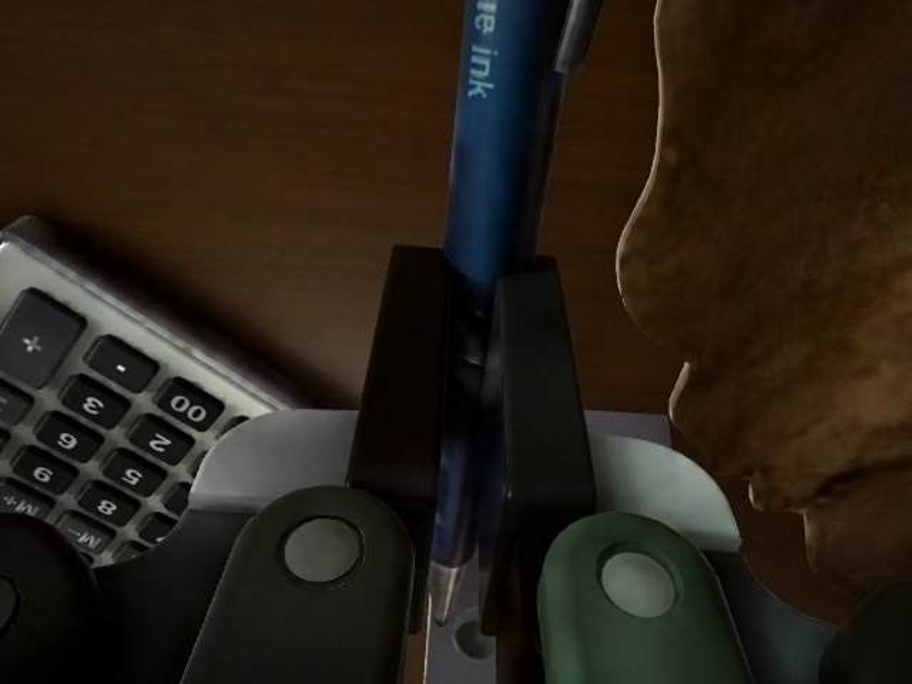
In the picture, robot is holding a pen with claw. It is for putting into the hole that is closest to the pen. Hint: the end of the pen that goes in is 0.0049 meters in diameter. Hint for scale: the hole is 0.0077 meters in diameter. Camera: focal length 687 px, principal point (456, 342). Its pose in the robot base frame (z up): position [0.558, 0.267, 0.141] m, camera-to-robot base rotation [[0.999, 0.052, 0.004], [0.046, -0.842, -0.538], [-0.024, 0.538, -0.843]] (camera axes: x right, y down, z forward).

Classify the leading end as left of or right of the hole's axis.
Left
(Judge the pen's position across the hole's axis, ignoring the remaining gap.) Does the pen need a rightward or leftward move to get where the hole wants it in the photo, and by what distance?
Rightward, 6.3 mm
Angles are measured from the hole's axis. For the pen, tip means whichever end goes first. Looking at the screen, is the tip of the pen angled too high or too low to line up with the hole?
Too low
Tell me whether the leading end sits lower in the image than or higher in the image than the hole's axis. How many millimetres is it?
0.9 mm higher
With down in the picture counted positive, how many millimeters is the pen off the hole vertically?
-0.9 mm
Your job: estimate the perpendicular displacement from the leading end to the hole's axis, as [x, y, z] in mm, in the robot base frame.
[6.3, -0.3, 0.6]
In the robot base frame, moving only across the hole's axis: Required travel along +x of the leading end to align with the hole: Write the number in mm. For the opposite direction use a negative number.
6.3
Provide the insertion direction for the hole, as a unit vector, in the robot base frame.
[0.00, -0.91, -0.42]
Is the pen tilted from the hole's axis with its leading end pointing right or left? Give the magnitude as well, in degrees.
4° left
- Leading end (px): (440, 624)
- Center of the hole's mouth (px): (478, 633)
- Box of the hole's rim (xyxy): [454, 609, 501, 659]
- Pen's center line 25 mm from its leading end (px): (454, 511)
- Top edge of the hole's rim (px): (477, 609)
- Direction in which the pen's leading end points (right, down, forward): [-0.10, 0.86, 0.50]
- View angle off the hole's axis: 10°
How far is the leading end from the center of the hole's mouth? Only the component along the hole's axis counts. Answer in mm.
Hard to tell from nearly end-on: roughly 0 to 6 mm. A side view would settle it.
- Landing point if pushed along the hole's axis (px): (439, 627)
